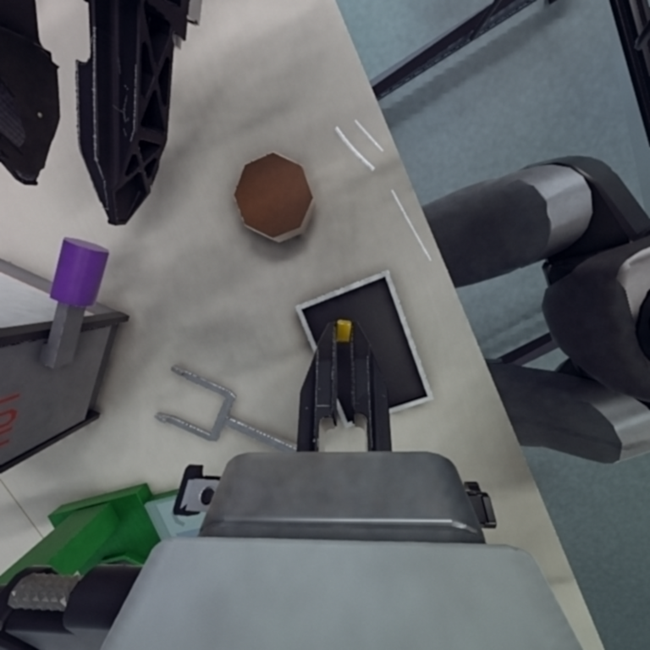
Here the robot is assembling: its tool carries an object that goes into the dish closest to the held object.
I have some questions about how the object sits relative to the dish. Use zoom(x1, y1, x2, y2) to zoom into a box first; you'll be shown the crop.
zoom(140, 210, 460, 530)
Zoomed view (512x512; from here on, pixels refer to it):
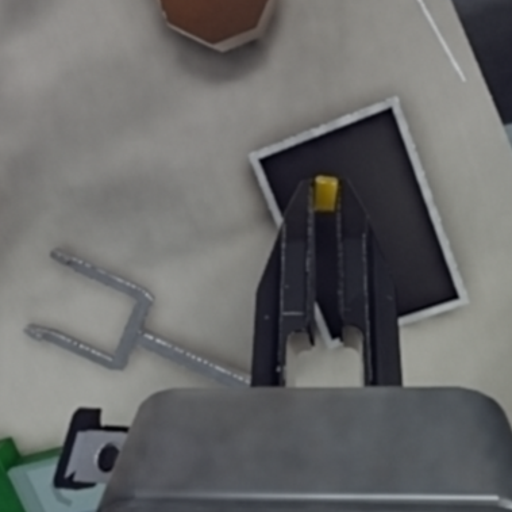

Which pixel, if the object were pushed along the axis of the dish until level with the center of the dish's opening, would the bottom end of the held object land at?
[325, 182]

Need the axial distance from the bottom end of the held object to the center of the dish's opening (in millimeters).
20.6 mm

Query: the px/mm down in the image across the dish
2.3

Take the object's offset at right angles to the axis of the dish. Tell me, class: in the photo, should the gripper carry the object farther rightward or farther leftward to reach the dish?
It should carry it farther rightward.

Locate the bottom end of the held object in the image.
[325, 191]

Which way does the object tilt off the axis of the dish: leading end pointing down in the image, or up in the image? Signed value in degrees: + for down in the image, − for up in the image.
-1.1

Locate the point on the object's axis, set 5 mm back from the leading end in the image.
[325, 194]

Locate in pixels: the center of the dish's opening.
[360, 230]

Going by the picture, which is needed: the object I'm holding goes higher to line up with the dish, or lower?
lower

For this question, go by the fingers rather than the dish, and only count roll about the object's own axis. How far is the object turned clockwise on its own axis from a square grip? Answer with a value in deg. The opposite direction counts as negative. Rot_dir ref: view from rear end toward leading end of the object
8.5

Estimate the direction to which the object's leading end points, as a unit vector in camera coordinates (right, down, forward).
[0.08, -0.19, 0.98]

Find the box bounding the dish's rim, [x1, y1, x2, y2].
[256, 105, 461, 341]
